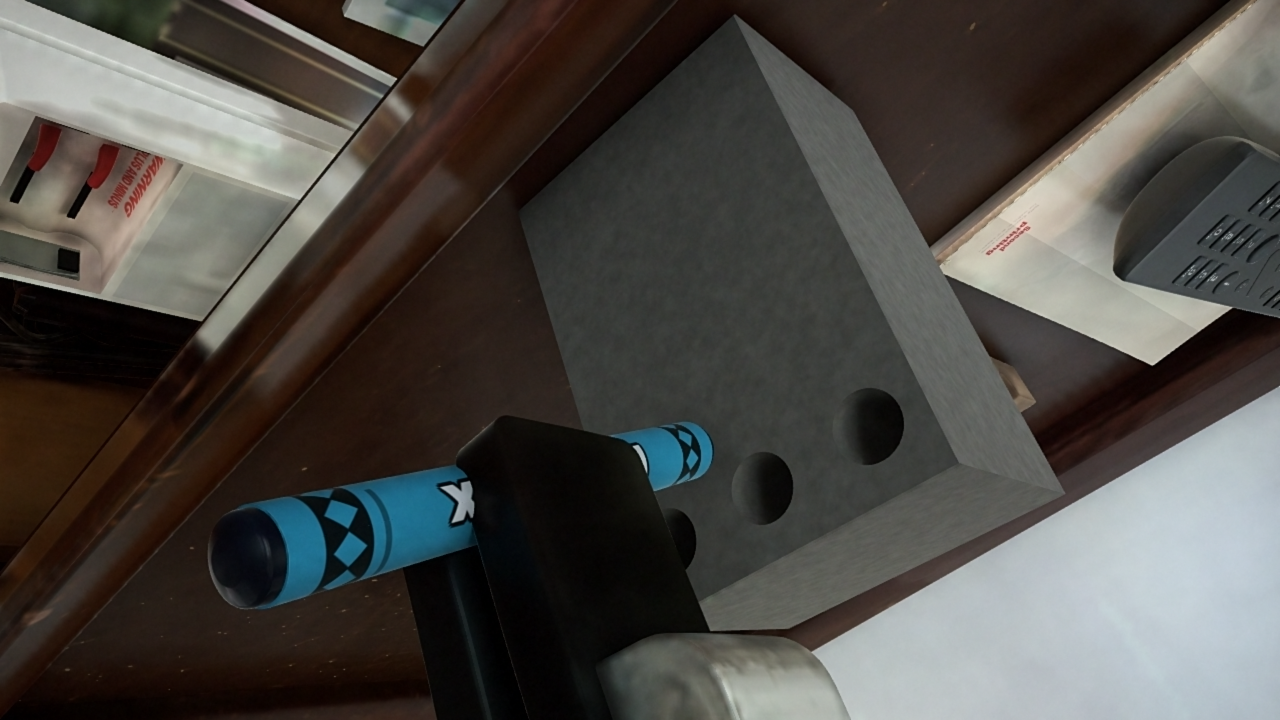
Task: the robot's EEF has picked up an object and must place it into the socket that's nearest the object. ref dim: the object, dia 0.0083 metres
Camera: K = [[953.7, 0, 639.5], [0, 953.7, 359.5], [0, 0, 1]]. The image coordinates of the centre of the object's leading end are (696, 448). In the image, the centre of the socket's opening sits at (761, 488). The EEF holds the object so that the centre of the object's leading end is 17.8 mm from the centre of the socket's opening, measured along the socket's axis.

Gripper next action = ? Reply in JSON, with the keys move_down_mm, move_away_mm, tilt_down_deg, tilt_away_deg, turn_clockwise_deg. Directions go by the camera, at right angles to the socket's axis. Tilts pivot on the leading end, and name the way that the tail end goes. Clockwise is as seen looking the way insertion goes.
{"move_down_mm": 4.1, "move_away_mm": -0.6, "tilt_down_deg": -12, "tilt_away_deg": 11, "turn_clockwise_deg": 0}
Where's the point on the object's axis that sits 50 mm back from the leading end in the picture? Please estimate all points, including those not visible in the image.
(465, 505)
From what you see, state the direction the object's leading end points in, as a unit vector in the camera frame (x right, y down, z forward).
[0.52, -0.04, 0.86]
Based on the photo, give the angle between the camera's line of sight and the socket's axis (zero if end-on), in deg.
33°
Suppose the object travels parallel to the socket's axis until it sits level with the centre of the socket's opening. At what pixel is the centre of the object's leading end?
(763, 462)
